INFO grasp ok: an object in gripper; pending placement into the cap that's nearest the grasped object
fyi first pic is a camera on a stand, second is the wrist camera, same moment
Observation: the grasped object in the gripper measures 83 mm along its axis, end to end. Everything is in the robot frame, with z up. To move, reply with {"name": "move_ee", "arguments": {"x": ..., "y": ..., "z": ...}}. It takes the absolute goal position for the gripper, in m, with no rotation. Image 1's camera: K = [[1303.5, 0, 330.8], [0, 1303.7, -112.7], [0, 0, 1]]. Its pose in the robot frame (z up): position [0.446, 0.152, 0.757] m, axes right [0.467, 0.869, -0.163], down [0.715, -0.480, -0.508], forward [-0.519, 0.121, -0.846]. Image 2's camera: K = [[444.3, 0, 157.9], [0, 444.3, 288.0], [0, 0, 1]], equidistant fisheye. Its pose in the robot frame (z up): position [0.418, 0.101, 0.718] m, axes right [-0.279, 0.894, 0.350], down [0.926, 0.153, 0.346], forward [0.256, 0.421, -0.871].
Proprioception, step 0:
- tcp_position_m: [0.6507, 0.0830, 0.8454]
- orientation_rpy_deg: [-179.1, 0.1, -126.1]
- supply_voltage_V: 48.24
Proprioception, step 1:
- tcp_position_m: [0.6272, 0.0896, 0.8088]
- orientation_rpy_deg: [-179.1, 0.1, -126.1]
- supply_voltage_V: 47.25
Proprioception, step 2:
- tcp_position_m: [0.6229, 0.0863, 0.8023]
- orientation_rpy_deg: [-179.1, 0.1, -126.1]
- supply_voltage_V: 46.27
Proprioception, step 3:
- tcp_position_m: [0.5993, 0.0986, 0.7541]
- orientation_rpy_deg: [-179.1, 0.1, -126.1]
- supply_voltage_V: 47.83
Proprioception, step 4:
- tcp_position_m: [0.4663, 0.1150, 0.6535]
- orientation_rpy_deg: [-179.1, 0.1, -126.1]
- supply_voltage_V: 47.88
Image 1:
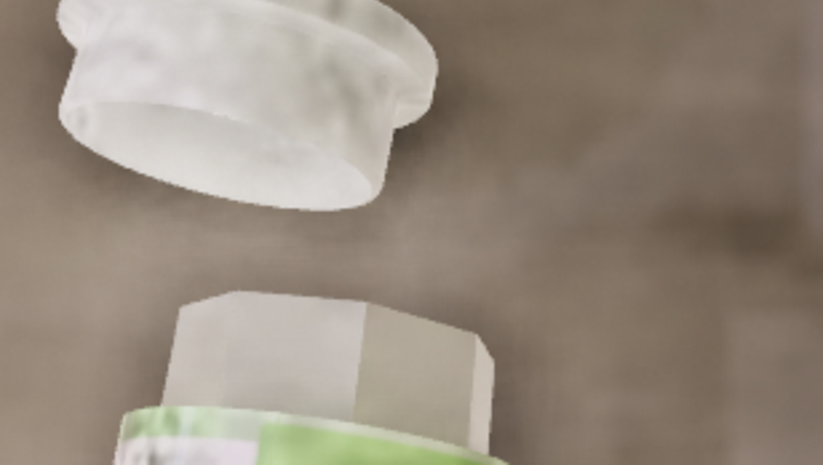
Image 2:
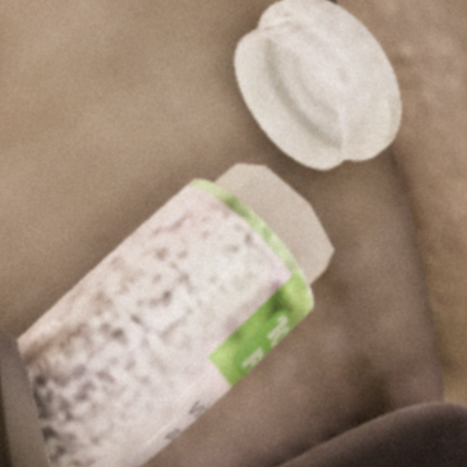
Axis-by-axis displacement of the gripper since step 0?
[-0.1844, 0.0320, -0.1919]
